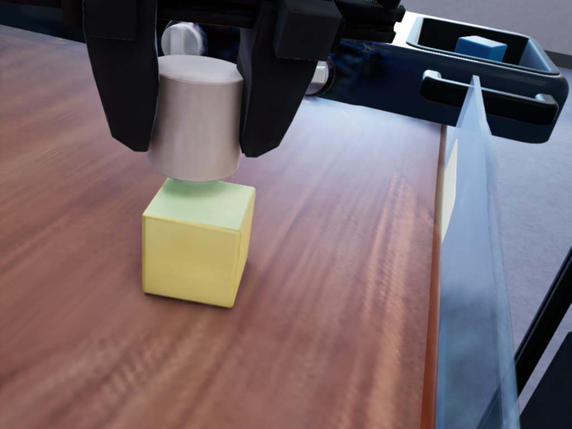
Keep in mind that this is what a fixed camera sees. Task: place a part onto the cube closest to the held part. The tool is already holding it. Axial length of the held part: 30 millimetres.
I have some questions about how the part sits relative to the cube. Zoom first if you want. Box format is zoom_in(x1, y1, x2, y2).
zoom_in(60, 30, 340, 310)
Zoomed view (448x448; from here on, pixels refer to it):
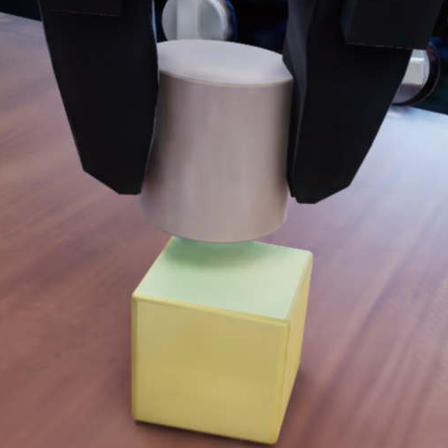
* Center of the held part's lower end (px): (213, 210)
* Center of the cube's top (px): (229, 270)
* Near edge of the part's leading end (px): (210, 243)
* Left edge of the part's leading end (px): (139, 205)
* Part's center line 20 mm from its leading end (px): (219, 114)
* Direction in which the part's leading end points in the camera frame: [-0.14, 0.86, 0.49]

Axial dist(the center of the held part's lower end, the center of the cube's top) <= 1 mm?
No
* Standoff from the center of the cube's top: 8.5 mm
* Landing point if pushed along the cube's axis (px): (211, 248)

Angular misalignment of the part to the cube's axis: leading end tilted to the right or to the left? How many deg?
0 degrees

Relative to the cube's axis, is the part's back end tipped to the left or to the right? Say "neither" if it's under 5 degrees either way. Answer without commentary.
neither

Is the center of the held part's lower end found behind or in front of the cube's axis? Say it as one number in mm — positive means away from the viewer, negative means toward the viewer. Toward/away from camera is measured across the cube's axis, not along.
8.8

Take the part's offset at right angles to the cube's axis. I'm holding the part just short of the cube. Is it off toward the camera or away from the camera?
It's off away from the camera.

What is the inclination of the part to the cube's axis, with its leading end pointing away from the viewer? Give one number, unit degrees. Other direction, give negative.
-1
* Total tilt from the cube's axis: 1 degree
